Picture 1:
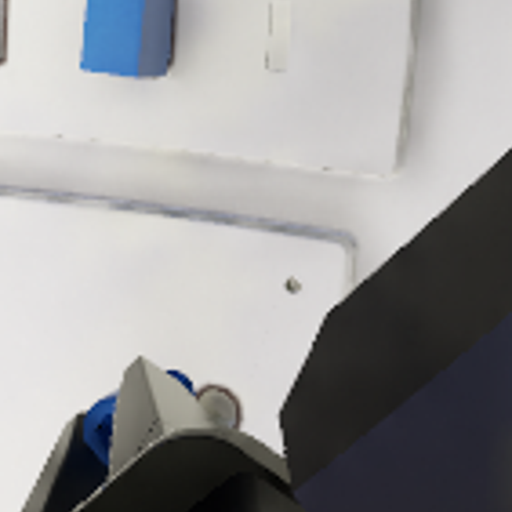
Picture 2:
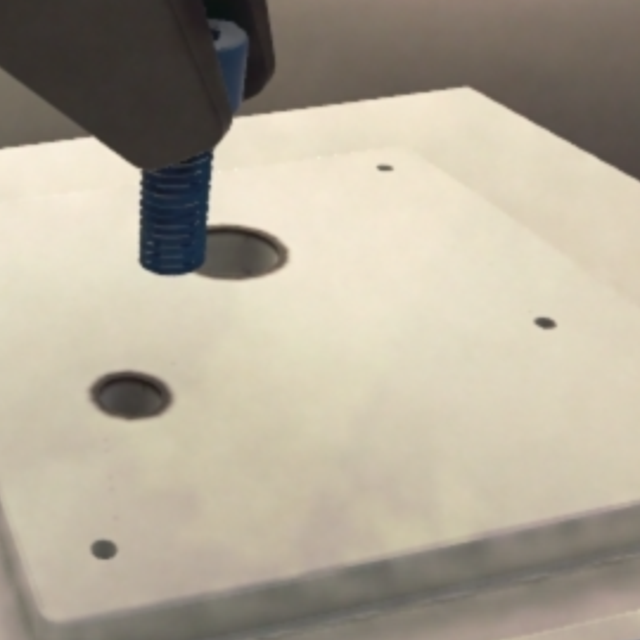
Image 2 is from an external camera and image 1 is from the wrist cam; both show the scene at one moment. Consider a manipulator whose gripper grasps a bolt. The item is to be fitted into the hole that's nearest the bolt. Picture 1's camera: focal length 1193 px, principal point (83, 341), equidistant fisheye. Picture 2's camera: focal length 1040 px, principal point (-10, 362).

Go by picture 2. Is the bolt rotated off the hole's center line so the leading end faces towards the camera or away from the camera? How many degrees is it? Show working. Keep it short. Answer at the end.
Leading end at (171, 261)
10 mm back along its center line: (177, 187)
If it were straight, that would be at (175, 186)
The difference has a component of 0.5 px towards the camera
At about 3.63 px/mm, that's 0.5 / 3.63 = 0.1 mm
Its rear end leans asin(0.1 / 10) = 1° that way, so its leading end points away from the camera
So: away, 1 degree
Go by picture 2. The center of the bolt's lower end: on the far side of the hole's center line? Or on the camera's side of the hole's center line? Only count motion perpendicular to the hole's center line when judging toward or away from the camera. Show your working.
Picture 2: leading end at (171, 261), hole at (130, 394)
Picture 1: leading end at (175, 389), hole at (216, 412)
Let g be the gap along the axis, d the offset away from picture 2's camera, and s the offset to the right in picture 2
s ≈ 4.7 mm
In picture 2 it looks 16.5 mm out along the axis: 0.81 g + 0.59 d - 0.01 s = 16.5
In picture 1 it looks 2.6 mm out along the axis: 0.43 g + 0.87 d + 0.26 s = 2.6
Solving: g = 30.1 mm, d = -13.3 mm
So: camera's side
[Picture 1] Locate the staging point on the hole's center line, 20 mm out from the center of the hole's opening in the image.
(185, 441)
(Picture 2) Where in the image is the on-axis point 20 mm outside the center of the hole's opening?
(134, 278)
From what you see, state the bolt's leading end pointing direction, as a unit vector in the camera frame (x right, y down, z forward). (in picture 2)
[0.04, 0.82, 0.58]
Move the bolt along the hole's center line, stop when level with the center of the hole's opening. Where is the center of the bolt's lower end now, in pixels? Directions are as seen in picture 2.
(161, 452)
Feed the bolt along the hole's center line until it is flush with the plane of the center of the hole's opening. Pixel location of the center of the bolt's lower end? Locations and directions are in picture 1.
(223, 349)
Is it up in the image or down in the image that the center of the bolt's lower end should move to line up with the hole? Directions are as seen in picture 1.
down
